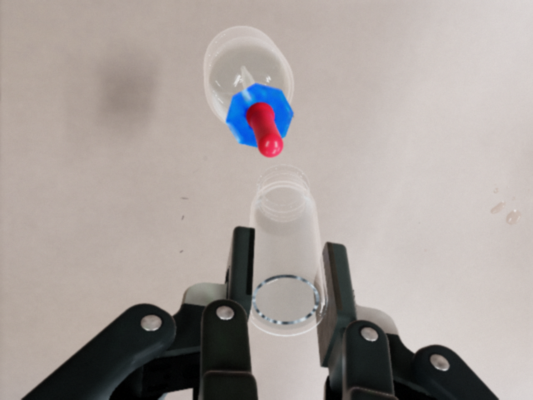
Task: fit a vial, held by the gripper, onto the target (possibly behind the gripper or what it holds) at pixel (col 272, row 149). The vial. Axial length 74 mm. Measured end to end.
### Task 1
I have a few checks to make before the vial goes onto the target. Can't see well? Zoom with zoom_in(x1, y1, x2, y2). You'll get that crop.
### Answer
zoom_in(210, 100, 330, 220)
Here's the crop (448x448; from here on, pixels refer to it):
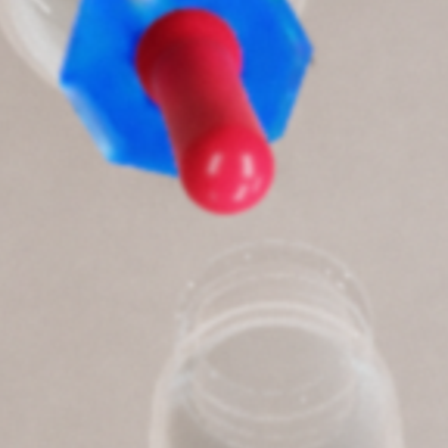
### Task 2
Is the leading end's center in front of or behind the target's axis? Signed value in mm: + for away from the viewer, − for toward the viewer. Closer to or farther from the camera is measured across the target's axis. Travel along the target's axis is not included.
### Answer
4.6
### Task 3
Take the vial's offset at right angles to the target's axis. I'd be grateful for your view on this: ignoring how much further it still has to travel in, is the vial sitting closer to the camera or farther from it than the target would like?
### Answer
farther
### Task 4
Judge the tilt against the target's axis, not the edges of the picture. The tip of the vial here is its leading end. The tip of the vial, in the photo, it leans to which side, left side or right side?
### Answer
right
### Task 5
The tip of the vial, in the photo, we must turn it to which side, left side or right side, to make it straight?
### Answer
left
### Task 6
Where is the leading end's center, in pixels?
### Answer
(273, 324)
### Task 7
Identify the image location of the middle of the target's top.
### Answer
(232, 185)
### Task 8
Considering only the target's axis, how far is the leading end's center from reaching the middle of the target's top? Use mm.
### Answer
27.6 mm
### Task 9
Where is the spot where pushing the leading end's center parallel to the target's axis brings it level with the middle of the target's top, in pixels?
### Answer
(235, 217)
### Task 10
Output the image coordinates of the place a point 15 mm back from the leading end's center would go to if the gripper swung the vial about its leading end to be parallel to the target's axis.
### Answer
(296, 392)
